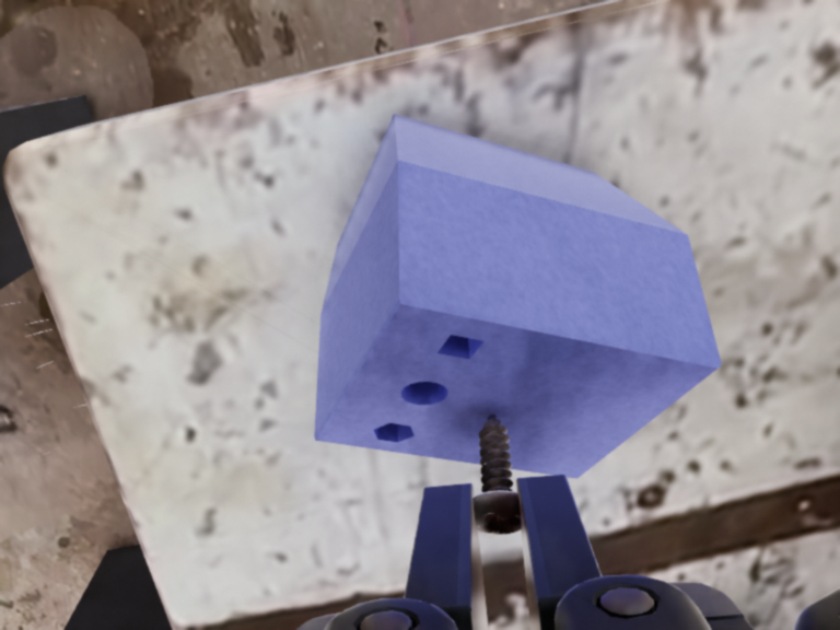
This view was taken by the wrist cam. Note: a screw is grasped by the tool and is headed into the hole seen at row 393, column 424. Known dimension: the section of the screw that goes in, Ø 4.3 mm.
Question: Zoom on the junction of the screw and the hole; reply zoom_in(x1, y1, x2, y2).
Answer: zoom_in(310, 320, 620, 630)
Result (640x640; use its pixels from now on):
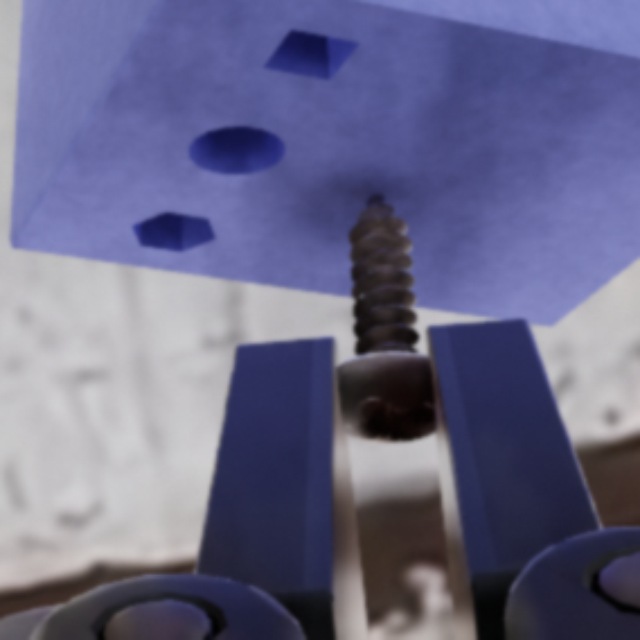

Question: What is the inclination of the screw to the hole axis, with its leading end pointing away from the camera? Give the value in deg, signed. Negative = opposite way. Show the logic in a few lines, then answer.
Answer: Leading end at (375, 198)
10 mm back along its center line: (384, 327)
If it were straight, that would be at (386, 333)
The difference has a component of 5.0 px towards the camera
At about 6.17 px/mm, that's 5.0 / 6.17 = 0.8 mm
Its tail end leans asin(0.8 / 10) = 5° that way, so its leading end points away from the camera
=> 5

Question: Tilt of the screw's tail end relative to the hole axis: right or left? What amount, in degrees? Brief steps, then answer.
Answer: Leading end at (375, 198)
10 mm back along its center line: (384, 327)
If it were straight, that would be at (386, 333)
The difference has a component of 2.5 px left
At about 15.11 px/mm, that's 2.5 / 15.11 = 0.2 mm
Its tail end leans asin(0.2 / 10) = 1° that way, so its leading end points right
=> 1 degree left

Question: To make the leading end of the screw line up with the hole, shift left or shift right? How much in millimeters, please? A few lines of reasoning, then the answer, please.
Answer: Leading end at (375, 198), hole at (236, 151)
Gap along the axis ≈ 0.2 mm
Pushed straight in, it lands at (375, 196)
Its miss has a component of 136.0 px right
Scale that way ≈ 14.68 px/mm
Offset = 136.0 / 14.68 = 9.3 mm
=> 9.3 mm left

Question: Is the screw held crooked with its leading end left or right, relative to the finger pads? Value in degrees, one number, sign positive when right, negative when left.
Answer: 1

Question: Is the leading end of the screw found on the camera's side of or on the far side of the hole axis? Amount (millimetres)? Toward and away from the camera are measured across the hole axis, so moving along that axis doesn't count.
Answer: 7.3 mm to the far side

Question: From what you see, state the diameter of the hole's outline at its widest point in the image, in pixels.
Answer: 97

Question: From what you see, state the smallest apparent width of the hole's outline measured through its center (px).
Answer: 48

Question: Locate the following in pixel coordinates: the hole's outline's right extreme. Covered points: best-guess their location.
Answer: (286, 148)

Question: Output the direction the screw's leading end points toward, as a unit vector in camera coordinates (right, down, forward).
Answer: [0.00, -0.77, 0.63]
